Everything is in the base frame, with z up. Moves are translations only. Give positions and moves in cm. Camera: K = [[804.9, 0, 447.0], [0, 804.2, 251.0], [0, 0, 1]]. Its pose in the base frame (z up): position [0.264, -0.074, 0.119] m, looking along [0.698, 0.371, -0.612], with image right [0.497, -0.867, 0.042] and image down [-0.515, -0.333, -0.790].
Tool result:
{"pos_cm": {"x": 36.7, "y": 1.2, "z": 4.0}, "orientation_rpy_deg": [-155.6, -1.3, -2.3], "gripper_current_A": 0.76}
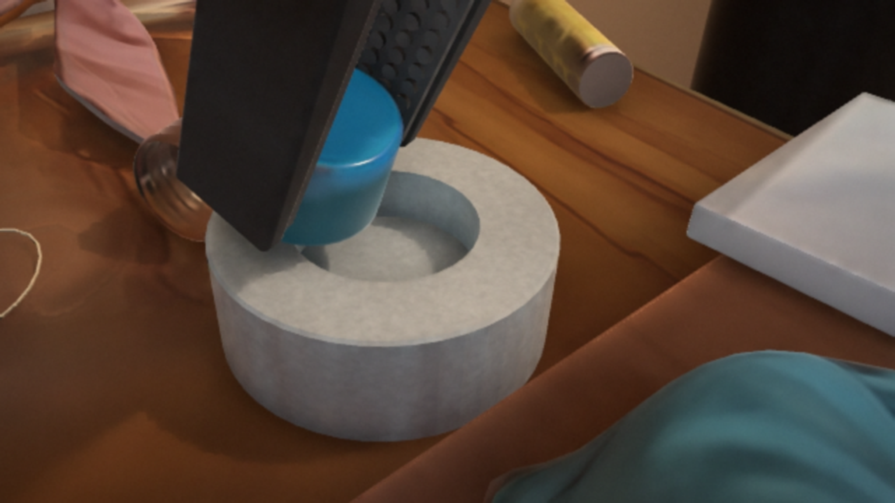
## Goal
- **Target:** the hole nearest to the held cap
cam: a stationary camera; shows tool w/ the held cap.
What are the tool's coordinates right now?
{"x": 36.7, "y": 1.2, "z": 4.0}
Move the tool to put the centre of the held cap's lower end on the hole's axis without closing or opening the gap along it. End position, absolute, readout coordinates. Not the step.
{"x": 37.2, "y": -0.5, "z": 4.0}
